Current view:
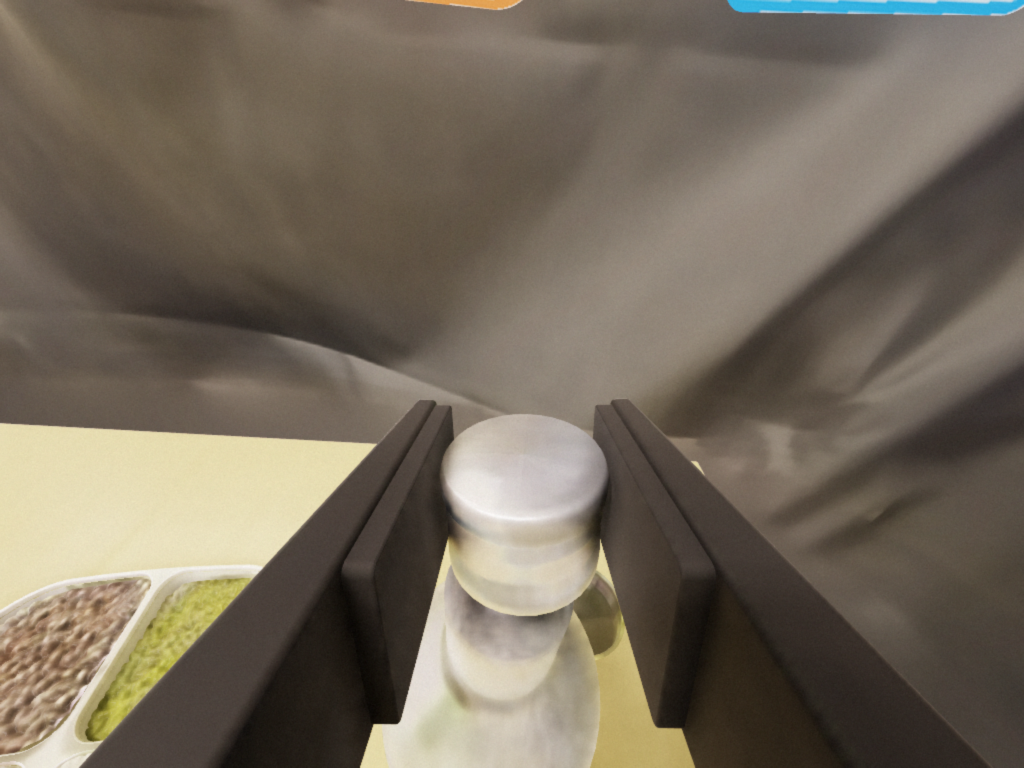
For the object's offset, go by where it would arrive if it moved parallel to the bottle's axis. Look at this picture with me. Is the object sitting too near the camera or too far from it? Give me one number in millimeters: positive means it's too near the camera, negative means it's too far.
-3.0 mm
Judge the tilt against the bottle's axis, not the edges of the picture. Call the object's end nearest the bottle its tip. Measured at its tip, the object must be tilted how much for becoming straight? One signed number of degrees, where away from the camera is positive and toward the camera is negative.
+8.6°
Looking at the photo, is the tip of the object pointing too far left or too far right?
It's pointing too far right.
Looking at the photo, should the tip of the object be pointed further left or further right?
It should be pointed further left.
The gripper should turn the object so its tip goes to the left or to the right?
So the tip goes to the left.
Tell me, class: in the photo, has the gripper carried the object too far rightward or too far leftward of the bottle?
It has carried it too far rightward.
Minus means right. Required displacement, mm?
1.3 mm
